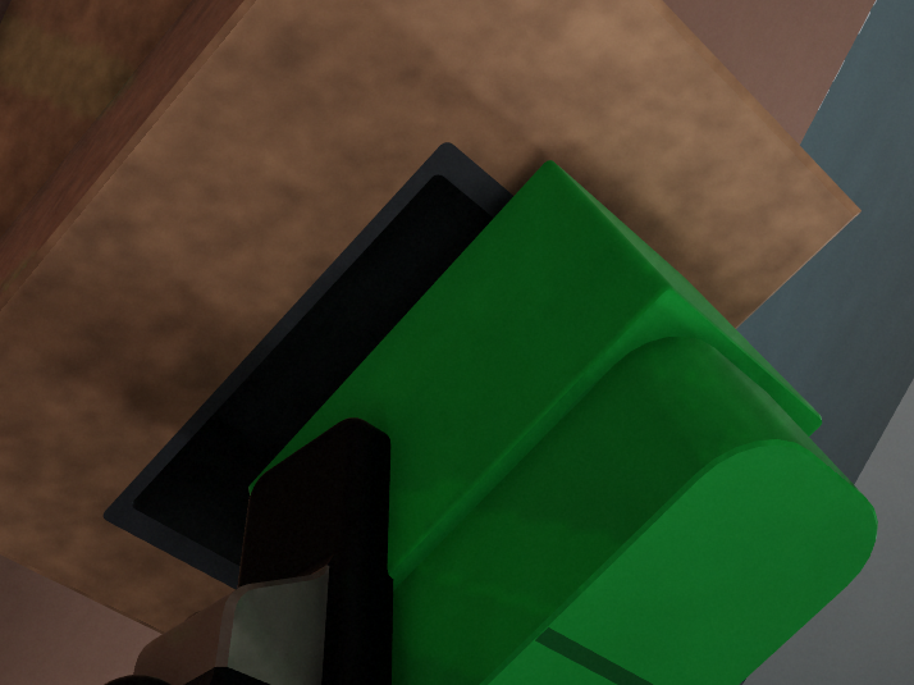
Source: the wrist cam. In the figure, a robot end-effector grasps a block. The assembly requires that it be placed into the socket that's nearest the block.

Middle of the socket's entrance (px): (372, 412)
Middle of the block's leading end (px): (469, 383)
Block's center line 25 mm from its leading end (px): (526, 489)
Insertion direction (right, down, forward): [-0.18, -0.47, 0.86]
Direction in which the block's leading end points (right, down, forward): [-0.28, -0.48, 0.83]
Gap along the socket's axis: 4.2 mm
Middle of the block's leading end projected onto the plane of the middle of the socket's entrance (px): (464, 368)
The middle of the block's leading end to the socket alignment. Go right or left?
Left
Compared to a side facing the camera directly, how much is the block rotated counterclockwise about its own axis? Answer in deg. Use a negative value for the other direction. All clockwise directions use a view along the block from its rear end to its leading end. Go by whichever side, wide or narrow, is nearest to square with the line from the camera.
23
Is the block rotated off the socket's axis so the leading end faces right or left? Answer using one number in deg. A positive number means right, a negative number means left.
-5
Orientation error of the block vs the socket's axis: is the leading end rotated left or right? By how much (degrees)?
Left, 5 degrees
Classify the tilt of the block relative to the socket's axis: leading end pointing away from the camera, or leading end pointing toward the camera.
Toward
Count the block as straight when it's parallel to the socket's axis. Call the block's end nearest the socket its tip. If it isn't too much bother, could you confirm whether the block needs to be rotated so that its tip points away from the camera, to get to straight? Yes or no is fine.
Yes
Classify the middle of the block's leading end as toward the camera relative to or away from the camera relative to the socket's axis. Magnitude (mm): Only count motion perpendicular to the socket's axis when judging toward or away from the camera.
Toward, 3.3 mm
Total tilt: 6 degrees
